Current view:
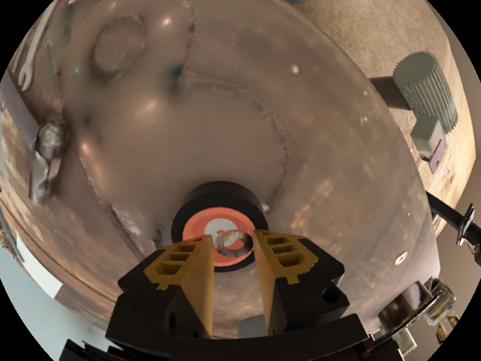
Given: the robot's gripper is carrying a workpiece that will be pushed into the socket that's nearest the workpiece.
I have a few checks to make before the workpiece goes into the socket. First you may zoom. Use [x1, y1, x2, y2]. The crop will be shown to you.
[190, 160, 330, 300]
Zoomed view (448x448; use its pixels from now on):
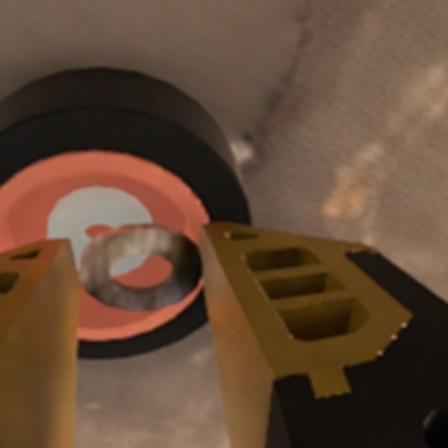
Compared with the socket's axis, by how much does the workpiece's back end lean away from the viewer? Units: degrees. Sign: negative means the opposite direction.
5
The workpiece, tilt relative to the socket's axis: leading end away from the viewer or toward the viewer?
Toward
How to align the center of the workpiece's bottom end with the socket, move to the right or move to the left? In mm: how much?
9.6 mm left
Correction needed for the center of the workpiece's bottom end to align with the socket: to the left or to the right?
Left
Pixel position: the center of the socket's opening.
(95, 260)
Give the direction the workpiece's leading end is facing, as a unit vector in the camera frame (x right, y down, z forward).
[-0.05, -0.46, 0.89]
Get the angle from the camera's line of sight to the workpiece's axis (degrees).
47
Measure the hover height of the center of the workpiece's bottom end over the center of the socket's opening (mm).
1.4
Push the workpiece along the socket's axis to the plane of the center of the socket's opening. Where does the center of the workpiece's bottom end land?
(140, 263)
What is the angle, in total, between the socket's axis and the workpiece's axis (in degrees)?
5
